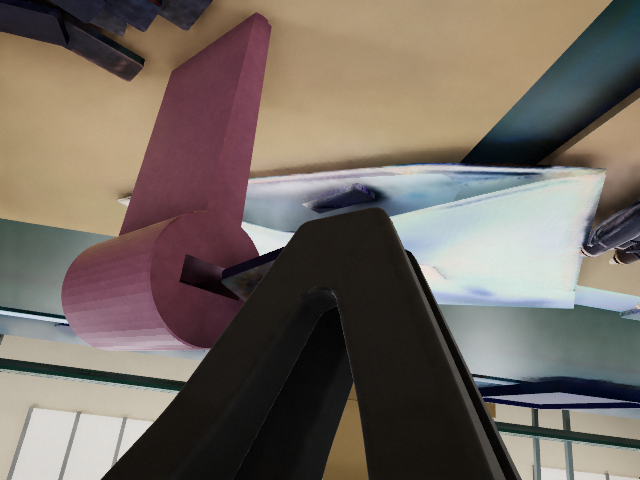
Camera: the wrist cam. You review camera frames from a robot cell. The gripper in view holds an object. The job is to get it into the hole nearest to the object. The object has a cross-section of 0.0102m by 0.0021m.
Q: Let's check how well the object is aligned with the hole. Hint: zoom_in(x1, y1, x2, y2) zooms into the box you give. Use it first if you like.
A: zoom_in(130, 200, 280, 350)
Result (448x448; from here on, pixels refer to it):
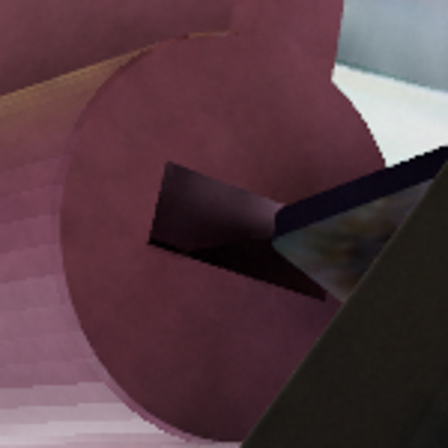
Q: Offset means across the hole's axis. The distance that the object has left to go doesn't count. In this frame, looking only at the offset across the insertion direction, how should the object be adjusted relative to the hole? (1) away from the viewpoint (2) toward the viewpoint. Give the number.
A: 2
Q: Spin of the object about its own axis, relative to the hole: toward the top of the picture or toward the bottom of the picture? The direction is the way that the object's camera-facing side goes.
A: Up
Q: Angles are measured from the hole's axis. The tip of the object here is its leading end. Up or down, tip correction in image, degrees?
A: Up 10°
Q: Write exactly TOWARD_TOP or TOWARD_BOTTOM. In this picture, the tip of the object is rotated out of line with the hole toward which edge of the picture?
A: TOWARD_BOTTOM
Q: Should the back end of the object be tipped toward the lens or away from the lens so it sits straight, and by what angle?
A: Toward the lens, 19°
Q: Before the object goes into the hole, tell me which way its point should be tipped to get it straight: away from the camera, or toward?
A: Away
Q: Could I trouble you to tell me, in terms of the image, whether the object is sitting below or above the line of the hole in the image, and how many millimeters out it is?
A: Below, 3 mm
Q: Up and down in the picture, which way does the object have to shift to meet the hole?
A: Up
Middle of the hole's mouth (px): (249, 234)
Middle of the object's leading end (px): (319, 269)
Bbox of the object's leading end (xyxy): [265, 212, 368, 322]
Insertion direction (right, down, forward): [-0.75, 0.16, 0.64]
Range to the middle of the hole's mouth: 8.8 cm
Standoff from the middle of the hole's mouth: 3 mm
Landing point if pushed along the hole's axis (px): (287, 273)
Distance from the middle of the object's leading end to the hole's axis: 4 mm
